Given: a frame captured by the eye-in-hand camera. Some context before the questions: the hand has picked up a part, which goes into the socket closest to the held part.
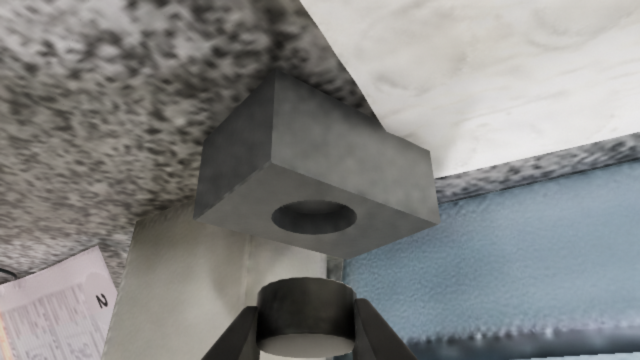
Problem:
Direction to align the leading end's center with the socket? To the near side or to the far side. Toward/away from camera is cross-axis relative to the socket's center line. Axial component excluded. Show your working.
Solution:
Leading end at [307, 294], socket at [314, 218]
Gap along the axis ≈ 28.5 mm
Pushed straight in, it lands at [307, 195]
Its miss has a component of 23.3 px to the near side
Scale that way ≈ 1.4 px/mm
Offset = 23.3 / 1.4 = 16.6 mm
=> far side
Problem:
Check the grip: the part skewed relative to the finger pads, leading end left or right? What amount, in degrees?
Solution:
0 degrees
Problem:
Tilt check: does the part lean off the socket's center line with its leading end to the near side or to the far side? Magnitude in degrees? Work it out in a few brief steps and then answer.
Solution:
Leading end at [307, 294]
10 mm back along its center line: [306, 334]
If it were straight, that would be at [306, 335]
The difference has a component of 0.7 px to the near side
At about 0.72 px/mm, that's 0.7 / 0.72 = 1.0 mm
Its rear end leans asin(1.0 / 10) = 6° that way, so its leading end points to the far side
=> 6 degrees to the far side
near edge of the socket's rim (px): [314, 199]
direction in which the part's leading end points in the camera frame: [0.00, -0.83, 0.56]
